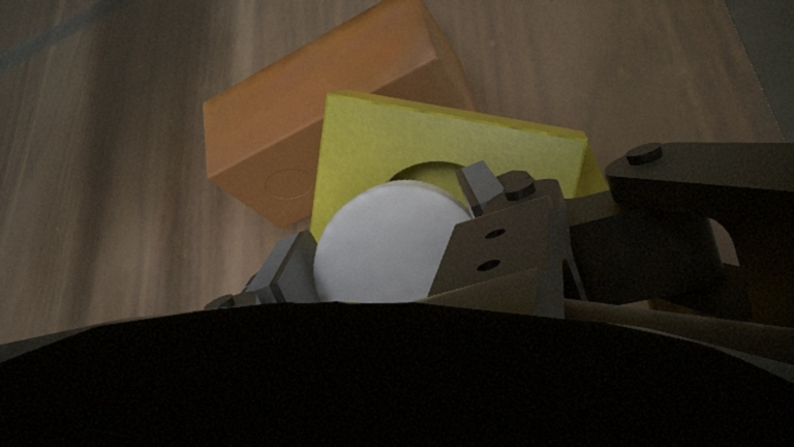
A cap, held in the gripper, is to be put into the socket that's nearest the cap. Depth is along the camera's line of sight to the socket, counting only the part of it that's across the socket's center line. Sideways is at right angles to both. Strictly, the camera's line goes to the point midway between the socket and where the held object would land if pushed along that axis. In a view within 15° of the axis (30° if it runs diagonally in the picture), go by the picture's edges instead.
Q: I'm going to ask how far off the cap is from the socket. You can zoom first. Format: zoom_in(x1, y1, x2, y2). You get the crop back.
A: zoom_in(280, 40, 620, 380)
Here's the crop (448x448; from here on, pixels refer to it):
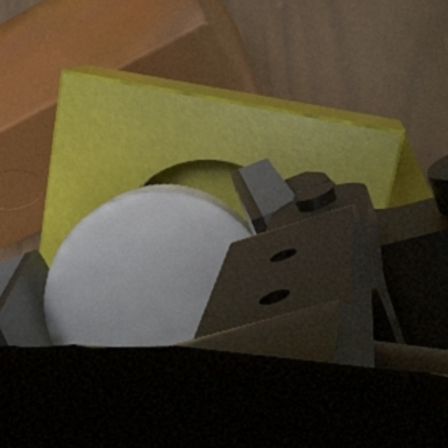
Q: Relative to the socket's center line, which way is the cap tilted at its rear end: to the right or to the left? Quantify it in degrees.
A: 3° right
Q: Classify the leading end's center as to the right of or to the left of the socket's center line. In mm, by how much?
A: 4.1 mm left
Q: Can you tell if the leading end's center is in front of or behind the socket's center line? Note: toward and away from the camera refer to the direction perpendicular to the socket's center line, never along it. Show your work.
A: Leading end at (165, 288), socket at (208, 258)
Gap along the axis ≈ 35.5 mm
Pushed straight in, it lands at (197, 239)
Its miss has a component of 9.9 px toward the viewer
Scale that way ≈ 4.46 px/mm
Offset = 9.9 / 4.46 = 2.2 mm
=> in front
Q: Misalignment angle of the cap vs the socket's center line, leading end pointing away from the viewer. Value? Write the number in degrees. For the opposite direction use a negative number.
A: 11
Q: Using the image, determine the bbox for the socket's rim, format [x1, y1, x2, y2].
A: [113, 159, 309, 351]
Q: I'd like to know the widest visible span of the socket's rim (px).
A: 199
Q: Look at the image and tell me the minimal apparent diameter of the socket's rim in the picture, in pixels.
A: 188
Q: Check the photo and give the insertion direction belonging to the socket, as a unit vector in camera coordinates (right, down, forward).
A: [0.21, -0.24, 0.95]
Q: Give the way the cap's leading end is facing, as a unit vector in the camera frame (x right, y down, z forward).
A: [0.07, -0.11, 0.99]
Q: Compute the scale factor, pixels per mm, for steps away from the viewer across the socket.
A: 4.4
